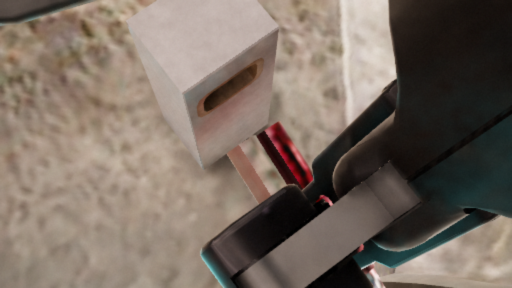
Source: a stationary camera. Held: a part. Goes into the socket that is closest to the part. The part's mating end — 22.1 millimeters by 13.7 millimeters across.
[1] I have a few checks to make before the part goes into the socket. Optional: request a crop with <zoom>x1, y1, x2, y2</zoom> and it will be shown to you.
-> <zoom>130, 40, 330, 240</zoom>
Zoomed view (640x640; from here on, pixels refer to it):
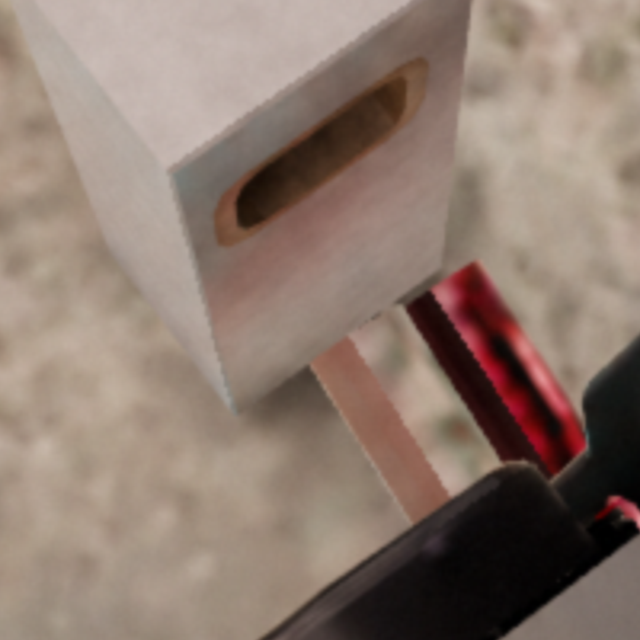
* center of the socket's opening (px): x=322, y=154
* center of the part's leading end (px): x=393, y=310
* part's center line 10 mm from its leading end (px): x=440, y=383
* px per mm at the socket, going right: 9.1
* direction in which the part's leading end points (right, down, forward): [-0.54, -0.84, 0.03]
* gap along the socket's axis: 15.6 mm
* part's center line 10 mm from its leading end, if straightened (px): x=446, y=377
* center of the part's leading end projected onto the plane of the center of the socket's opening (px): x=312, y=208

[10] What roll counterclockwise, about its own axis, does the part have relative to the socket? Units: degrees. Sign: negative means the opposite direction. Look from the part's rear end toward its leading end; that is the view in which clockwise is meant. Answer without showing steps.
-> -18

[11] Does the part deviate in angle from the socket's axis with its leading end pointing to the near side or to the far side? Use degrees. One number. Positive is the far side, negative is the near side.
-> -10

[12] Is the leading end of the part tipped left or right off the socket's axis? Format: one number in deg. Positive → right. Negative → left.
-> +6

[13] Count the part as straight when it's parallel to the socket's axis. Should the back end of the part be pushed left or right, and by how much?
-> Right, 6°

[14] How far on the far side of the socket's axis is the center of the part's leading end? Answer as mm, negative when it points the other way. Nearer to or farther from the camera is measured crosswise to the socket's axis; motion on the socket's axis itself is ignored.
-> +13.5

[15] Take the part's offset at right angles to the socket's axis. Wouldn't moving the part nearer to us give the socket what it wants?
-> Yes

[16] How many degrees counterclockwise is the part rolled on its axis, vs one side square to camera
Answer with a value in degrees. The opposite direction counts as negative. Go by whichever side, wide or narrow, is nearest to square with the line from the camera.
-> -29
